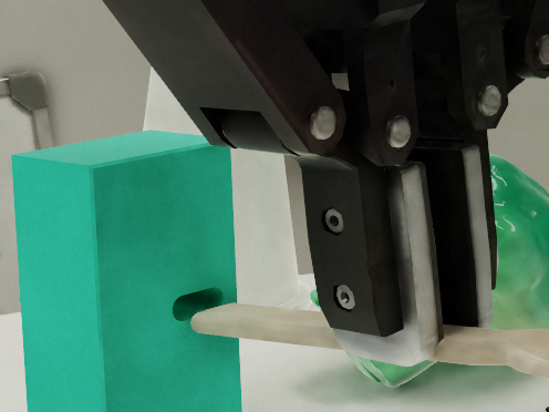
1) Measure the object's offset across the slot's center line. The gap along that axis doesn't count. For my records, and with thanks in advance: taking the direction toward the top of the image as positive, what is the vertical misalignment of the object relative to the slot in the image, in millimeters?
-2.1 mm

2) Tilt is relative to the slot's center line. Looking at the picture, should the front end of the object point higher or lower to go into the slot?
higher

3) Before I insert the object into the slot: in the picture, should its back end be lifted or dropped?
Dropped

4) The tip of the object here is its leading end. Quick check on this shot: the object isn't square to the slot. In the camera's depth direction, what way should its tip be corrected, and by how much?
Toward the camera, 4°

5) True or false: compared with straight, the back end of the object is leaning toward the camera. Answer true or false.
true

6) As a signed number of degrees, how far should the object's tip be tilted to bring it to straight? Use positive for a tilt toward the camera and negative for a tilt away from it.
+4°

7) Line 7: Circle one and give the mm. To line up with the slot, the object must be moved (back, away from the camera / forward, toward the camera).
Forward, toward the camera, 3.2 mm
